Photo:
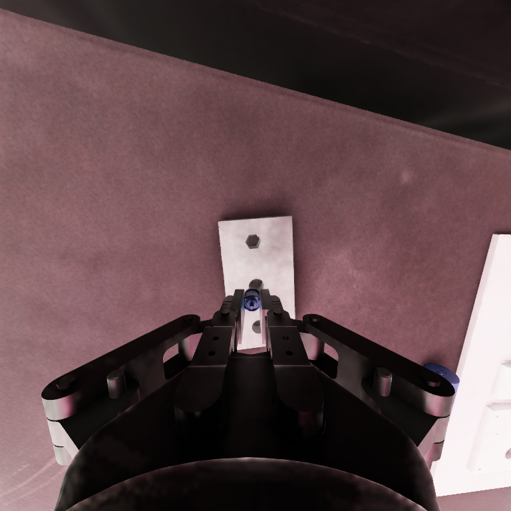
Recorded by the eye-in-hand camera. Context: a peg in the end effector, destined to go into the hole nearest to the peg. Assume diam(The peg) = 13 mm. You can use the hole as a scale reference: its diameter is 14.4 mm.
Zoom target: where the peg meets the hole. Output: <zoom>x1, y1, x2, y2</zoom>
<zoom>210, 240, 310, 340</zoom>
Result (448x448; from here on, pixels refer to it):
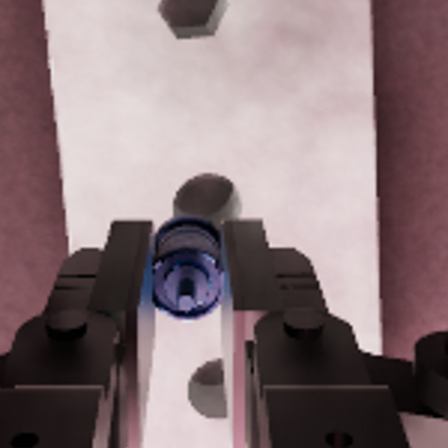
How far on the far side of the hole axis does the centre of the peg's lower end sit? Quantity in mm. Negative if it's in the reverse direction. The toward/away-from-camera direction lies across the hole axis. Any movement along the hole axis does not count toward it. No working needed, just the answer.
-4
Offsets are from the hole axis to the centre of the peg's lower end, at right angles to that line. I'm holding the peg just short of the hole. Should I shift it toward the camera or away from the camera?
I should shift it away from the camera.
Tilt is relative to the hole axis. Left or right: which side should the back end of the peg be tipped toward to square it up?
Right
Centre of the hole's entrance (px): (207, 206)
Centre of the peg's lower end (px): (188, 247)
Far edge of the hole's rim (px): (216, 238)
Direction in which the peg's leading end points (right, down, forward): [0.00, -0.19, 0.98]
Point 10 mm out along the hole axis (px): (213, 225)
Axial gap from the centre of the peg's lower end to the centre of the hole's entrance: 26 mm
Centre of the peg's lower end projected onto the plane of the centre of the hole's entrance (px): (176, 198)
